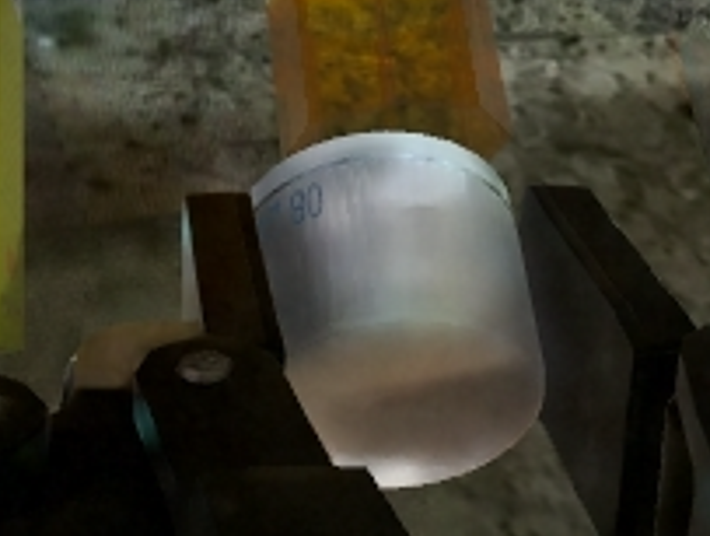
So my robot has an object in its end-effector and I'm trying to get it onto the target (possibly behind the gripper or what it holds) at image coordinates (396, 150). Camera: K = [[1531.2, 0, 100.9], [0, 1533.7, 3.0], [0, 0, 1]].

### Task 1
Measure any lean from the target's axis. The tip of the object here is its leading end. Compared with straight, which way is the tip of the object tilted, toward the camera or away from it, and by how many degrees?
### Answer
Away from the camera, 19°
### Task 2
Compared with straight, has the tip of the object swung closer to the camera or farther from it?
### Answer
farther
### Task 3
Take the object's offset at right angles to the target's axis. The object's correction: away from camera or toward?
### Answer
Toward the camera.
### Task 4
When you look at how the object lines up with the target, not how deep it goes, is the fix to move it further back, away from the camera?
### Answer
No
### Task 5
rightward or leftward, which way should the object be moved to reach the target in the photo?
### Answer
rightward
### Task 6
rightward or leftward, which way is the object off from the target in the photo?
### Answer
leftward
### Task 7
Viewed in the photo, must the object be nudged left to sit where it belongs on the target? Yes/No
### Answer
No
